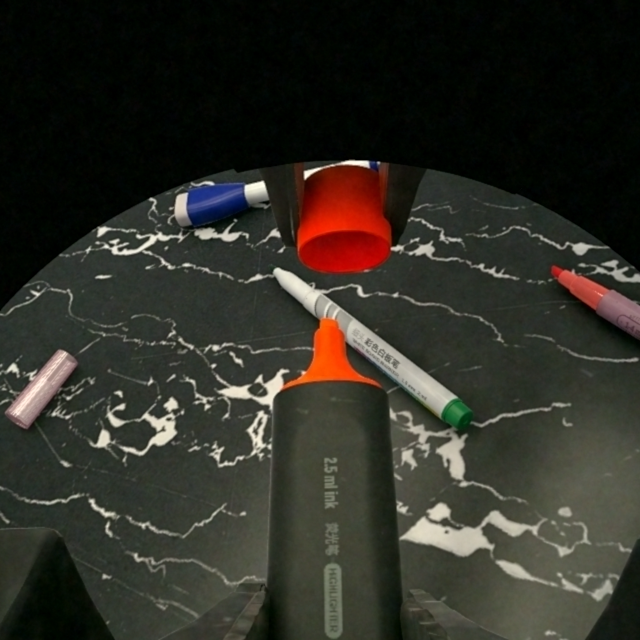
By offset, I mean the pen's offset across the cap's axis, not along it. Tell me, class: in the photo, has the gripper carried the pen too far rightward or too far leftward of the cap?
It has carried it too far leftward.

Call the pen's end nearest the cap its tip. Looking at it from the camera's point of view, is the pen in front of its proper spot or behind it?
front

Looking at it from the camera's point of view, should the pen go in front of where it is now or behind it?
behind

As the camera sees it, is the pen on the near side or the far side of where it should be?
the near side
